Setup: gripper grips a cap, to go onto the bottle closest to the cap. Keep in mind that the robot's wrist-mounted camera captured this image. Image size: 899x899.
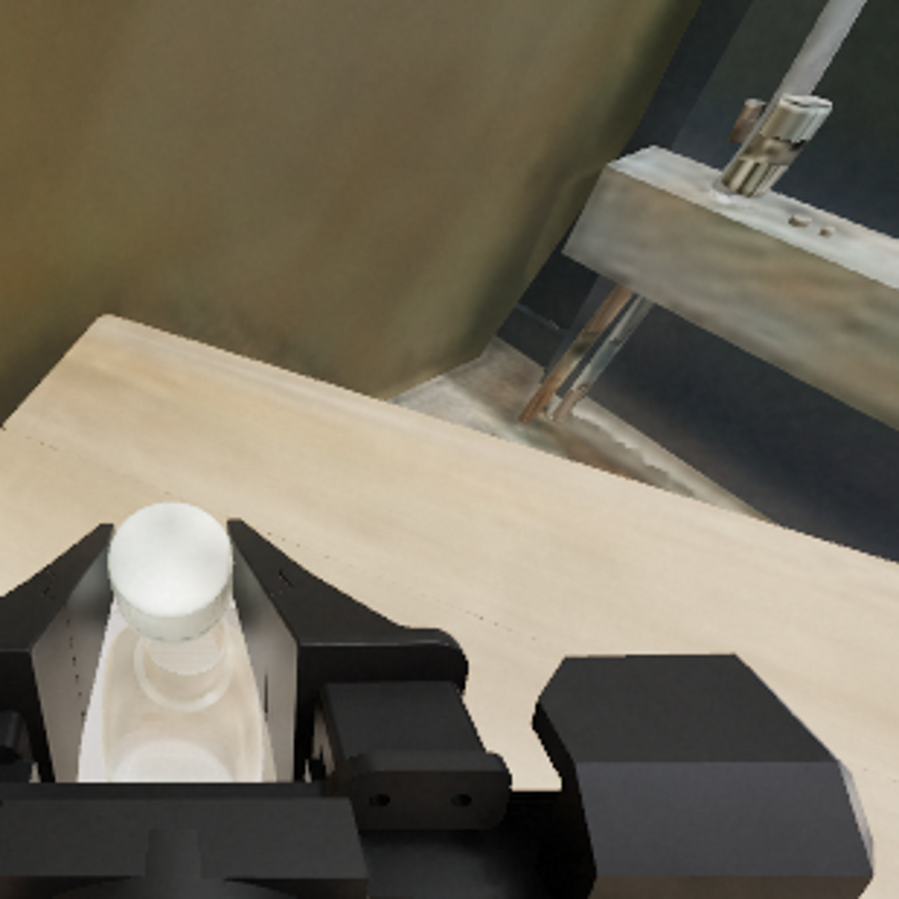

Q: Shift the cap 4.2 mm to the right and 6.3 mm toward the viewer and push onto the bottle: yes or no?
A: No. Swing the cap's rear end 3 deg to the right and 5 deg away from the viewer, pivoting on its lower end. Then make that move, and slide it straight on.
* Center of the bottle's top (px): (185, 630)
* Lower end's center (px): (172, 586)
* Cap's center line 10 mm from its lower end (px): (171, 570)
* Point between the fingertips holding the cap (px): (177, 530)
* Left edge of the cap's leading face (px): (115, 583)
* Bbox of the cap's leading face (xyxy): [114, 533, 231, 645]
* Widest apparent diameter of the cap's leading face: 117 px
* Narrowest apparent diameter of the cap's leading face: 111 px
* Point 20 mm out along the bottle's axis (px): (188, 595)
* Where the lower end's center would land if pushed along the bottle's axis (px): (172, 608)
